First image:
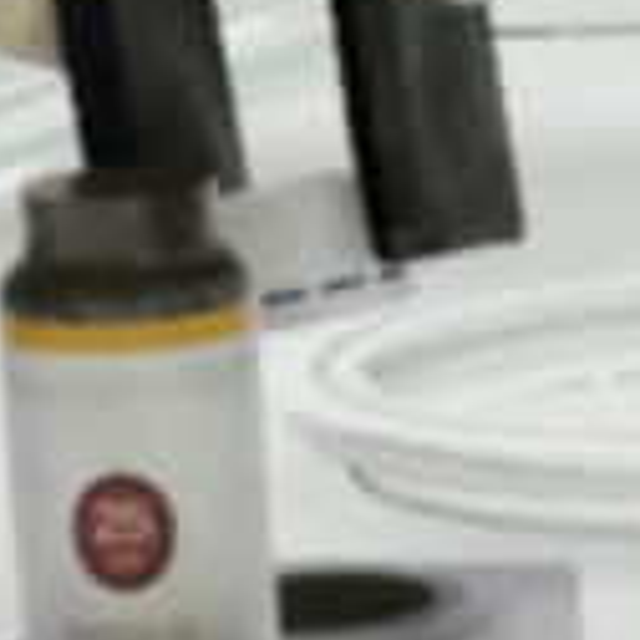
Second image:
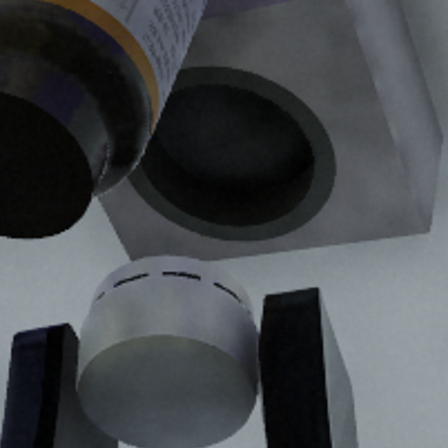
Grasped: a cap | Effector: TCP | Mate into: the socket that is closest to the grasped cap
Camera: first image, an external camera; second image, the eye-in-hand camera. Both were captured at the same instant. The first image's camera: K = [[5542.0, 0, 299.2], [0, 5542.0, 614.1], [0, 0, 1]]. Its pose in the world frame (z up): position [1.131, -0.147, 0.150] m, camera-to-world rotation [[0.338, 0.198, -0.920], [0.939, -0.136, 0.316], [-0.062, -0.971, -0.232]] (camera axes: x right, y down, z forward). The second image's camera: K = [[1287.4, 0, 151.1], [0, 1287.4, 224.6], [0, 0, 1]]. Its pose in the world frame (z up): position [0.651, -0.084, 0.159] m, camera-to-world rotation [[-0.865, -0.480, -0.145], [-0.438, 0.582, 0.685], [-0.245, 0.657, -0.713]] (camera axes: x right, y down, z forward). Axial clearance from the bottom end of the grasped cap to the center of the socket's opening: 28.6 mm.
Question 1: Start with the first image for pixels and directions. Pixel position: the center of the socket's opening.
(312, 601)

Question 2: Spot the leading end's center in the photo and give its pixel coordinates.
(317, 318)

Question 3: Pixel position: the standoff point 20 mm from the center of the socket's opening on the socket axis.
(300, 406)

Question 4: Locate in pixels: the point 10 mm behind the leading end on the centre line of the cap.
(296, 219)

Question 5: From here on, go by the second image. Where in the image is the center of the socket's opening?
(224, 158)

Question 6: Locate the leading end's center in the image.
(171, 315)

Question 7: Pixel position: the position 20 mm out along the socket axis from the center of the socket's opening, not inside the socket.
(192, 255)

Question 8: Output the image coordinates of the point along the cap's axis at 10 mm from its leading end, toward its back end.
(167, 375)

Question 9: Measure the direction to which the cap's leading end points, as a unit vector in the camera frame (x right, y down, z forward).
[0.06, -0.66, 0.74]

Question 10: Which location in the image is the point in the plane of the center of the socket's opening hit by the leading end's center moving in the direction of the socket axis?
(219, 171)

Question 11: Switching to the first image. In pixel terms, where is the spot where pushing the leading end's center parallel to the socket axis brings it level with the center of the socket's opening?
(334, 597)

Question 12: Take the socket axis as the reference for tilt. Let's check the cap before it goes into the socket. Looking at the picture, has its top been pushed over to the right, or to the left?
Left

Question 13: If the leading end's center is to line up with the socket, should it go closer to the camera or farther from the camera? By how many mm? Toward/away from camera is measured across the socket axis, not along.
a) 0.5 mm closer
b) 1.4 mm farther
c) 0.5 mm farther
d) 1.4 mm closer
d

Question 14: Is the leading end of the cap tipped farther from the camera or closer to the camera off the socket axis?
Closer
